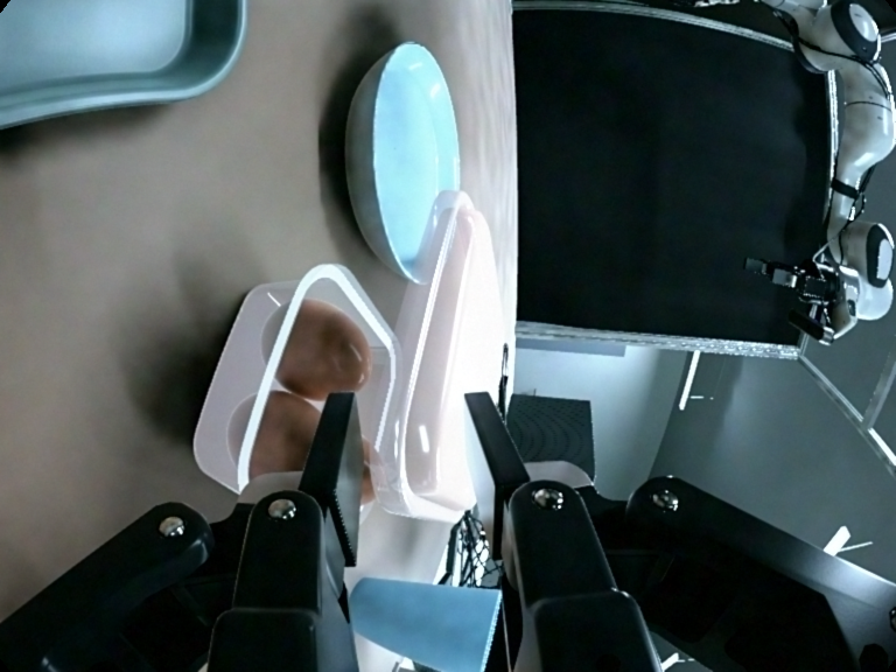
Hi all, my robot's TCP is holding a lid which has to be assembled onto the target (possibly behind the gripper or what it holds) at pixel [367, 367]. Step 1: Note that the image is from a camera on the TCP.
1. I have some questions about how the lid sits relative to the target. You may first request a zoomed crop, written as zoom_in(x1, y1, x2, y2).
zoom_in(220, 110, 660, 550)
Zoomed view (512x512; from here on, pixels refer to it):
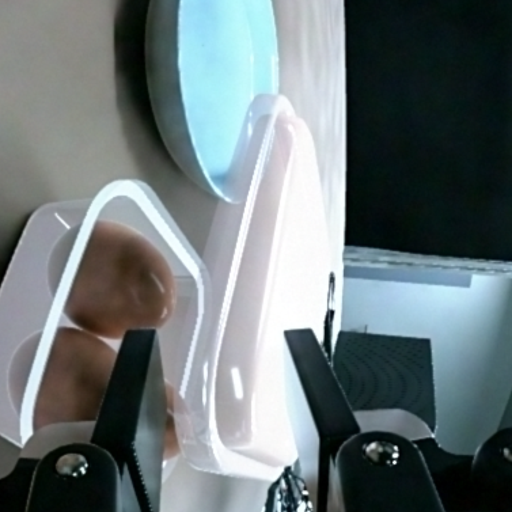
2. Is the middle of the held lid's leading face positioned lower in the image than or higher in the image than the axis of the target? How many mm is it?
0.6 mm higher
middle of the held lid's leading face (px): (266, 308)
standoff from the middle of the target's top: 33.4 mm
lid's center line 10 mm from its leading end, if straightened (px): (298, 312)
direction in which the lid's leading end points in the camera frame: [-0.96, -0.06, 0.26]
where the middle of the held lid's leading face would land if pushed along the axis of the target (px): (167, 297)
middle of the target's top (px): (170, 299)
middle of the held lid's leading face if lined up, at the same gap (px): (268, 311)
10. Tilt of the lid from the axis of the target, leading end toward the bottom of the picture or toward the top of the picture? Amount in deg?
1 degree down
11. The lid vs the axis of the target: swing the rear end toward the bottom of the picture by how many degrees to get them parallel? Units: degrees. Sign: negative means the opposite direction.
1
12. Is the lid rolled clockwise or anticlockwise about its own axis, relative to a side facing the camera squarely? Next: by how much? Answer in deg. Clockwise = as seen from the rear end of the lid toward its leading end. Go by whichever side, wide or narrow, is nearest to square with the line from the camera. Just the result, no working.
23 degrees clockwise
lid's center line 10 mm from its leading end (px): (298, 311)
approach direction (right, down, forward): [-0.96, -0.08, 0.26]
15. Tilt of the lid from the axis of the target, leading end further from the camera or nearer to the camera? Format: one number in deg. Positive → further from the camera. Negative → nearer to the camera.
0
